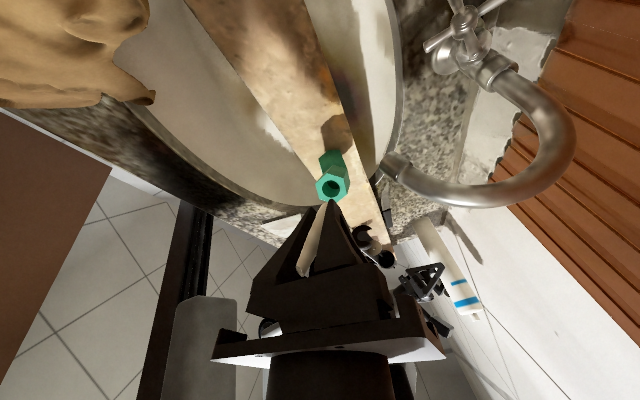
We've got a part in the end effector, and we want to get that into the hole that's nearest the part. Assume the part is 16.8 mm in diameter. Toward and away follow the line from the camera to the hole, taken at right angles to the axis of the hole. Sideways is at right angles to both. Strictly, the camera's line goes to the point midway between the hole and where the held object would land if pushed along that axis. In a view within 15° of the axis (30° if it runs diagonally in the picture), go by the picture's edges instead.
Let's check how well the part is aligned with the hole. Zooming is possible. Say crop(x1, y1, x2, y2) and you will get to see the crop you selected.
crop(290, 180, 390, 280)
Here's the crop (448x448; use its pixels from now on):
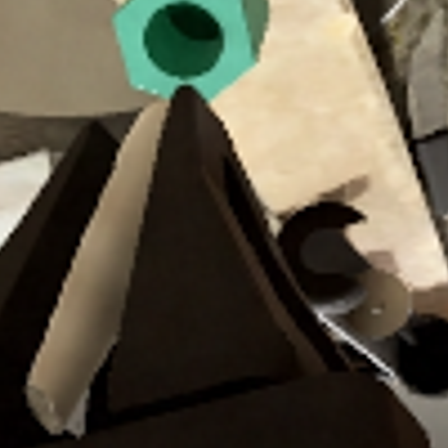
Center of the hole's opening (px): [183, 40]
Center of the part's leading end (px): [175, 139]
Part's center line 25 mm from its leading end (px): [147, 196]
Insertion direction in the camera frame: [0.22, -0.36, 0.91]
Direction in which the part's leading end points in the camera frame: [0.23, -0.34, 0.91]

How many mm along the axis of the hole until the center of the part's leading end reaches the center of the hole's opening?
Hard to tell at this size: probably 26 to 48 mm. A closer look would help.
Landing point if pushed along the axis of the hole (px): [202, 77]

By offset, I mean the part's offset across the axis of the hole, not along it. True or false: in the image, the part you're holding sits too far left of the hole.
False

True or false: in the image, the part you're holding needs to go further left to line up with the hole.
True

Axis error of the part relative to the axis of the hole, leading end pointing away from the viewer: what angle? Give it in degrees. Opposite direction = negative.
0

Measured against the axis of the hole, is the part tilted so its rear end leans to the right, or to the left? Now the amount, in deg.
Left, 1°

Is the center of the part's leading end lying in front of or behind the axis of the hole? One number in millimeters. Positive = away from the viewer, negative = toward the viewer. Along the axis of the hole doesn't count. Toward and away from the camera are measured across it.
6.2

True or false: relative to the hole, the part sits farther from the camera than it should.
True
